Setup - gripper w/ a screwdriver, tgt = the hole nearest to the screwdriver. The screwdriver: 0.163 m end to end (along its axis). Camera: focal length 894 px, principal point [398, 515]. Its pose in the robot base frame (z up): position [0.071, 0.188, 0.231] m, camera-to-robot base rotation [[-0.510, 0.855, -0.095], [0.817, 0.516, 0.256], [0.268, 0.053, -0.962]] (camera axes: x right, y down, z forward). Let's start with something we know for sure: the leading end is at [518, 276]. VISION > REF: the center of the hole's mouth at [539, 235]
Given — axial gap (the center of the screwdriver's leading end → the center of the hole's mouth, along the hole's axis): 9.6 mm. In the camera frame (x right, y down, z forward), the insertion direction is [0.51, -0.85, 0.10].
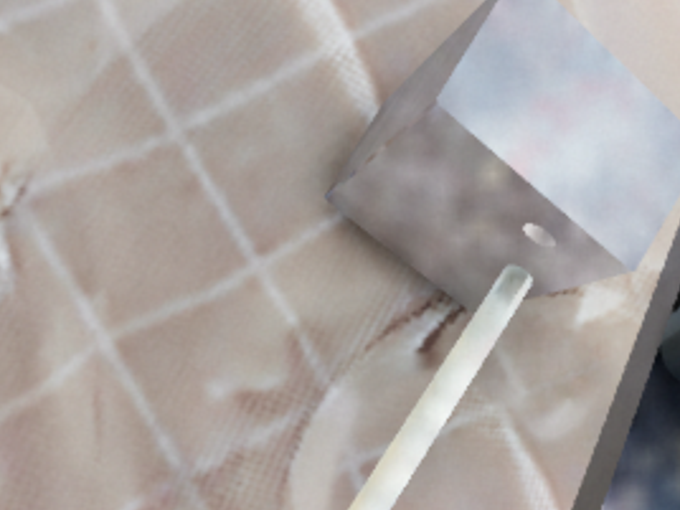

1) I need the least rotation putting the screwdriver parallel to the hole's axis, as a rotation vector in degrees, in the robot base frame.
[0, 13, 3]
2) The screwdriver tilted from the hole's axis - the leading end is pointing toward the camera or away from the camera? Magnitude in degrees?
Away, 14°
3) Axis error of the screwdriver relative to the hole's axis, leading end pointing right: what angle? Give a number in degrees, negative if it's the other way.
-1
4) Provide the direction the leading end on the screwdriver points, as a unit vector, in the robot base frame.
[-0.97, 0.05, -0.23]
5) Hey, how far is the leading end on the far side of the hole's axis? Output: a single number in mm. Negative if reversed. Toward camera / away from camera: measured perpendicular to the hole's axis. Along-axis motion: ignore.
-0.3
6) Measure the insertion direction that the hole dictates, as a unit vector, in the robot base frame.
[-1.00, 0.00, 0.00]
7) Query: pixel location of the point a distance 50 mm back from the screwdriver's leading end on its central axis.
[400, 477]
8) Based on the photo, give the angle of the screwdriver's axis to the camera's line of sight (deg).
54°
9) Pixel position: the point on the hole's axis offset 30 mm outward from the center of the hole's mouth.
[464, 360]
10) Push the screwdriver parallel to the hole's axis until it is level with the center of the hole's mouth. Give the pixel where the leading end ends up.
[541, 236]
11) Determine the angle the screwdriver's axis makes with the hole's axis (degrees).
14°
